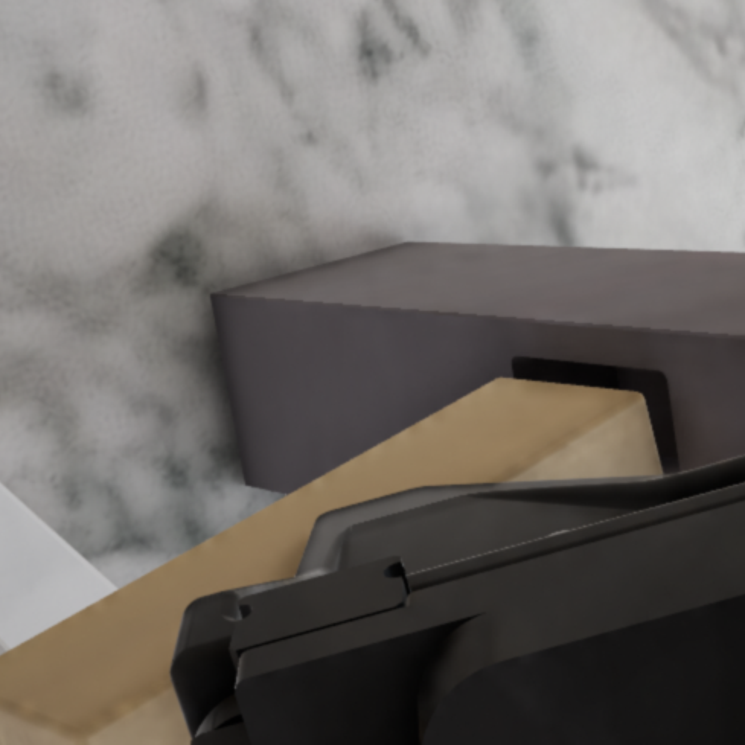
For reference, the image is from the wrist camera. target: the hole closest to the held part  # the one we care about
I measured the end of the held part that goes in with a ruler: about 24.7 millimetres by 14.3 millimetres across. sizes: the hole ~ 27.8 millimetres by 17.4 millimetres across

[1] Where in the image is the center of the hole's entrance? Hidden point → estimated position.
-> [594, 433]

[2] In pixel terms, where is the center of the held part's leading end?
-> [583, 437]

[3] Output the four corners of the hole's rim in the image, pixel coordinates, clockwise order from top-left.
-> [510, 355], [666, 371], [686, 517], [530, 488]

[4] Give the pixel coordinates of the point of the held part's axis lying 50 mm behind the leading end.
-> [247, 643]

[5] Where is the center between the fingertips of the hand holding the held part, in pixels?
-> [396, 571]

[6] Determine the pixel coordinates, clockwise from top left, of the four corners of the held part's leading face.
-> [498, 374], [646, 389], [674, 504], [527, 480]

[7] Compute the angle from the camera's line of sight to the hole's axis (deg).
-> 51°

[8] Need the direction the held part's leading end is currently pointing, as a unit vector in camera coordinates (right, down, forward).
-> [0.68, -0.37, 0.63]

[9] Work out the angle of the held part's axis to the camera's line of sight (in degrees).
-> 52°

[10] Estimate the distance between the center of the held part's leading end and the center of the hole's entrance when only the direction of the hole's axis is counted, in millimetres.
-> 3.4 mm

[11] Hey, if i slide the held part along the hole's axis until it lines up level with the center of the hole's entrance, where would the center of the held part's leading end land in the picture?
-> [604, 429]

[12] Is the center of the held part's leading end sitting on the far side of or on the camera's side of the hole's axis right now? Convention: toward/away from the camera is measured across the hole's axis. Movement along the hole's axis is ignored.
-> camera's side

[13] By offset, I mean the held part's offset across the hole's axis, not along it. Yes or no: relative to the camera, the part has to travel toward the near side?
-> No

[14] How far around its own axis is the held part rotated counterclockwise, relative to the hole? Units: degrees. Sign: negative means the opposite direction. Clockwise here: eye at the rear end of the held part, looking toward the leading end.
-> -1

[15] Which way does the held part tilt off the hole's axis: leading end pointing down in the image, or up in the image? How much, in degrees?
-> up, 9°

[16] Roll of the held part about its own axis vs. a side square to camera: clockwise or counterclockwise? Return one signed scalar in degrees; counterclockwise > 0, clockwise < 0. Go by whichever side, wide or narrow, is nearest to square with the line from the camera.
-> -26

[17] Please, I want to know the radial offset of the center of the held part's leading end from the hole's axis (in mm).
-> 2.0 mm
